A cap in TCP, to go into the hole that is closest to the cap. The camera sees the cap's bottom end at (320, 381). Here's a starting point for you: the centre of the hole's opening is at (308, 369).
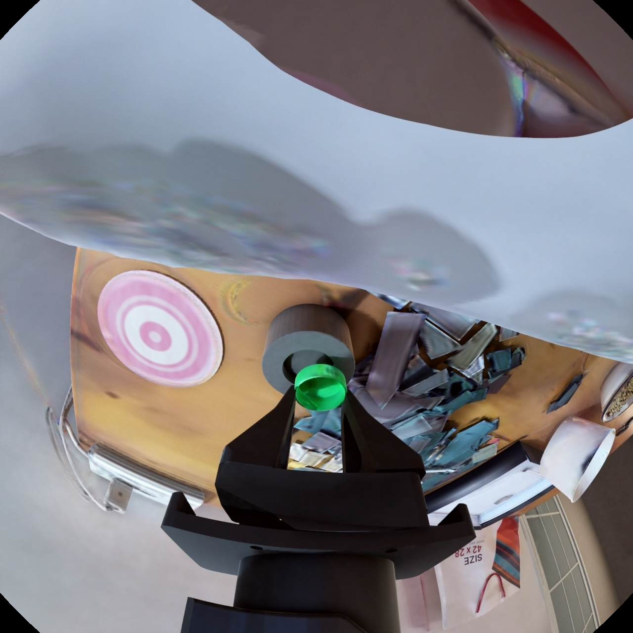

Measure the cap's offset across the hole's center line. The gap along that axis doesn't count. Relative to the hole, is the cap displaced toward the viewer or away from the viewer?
Away from the viewer
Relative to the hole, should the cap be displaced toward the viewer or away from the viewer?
Toward the viewer
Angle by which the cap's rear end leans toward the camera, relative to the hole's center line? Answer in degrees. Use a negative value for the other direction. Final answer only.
1
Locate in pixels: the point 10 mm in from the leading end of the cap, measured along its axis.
(320, 393)
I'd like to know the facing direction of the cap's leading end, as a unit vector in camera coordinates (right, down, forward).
[0.00, -0.53, 0.85]
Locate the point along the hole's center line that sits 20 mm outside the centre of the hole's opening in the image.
(308, 394)
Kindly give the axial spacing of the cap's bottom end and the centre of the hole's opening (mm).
6.8 mm
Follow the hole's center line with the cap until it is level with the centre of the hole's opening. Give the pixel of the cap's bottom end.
(319, 373)
